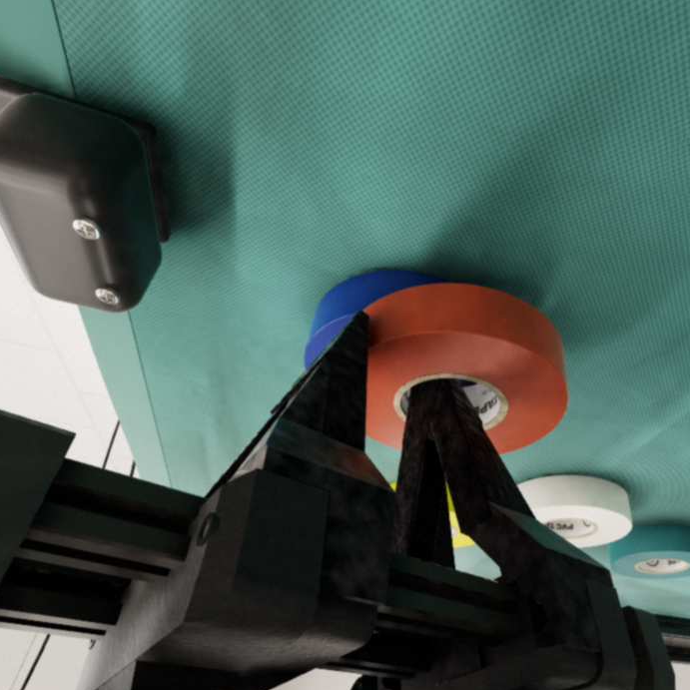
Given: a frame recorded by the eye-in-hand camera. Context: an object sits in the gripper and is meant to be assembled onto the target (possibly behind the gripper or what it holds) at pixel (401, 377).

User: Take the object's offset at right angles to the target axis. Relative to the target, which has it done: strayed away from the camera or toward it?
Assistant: toward

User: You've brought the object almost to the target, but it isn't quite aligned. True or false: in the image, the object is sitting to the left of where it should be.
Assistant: False

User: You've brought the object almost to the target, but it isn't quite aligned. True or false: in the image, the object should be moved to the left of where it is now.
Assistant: True
